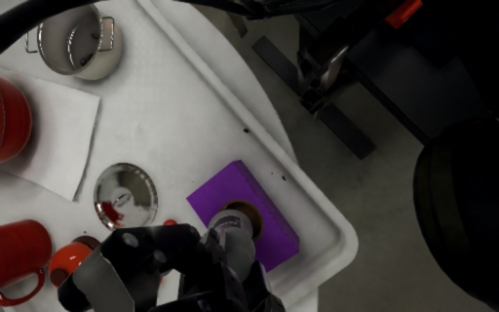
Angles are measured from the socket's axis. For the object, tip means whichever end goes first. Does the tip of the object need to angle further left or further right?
Further right
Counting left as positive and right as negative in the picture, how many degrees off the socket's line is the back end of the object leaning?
-18°
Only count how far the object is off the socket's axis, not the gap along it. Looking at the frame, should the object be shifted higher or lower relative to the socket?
Higher
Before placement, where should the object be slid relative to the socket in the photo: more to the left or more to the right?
It should be slid more to the right.
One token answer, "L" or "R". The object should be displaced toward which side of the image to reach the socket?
R
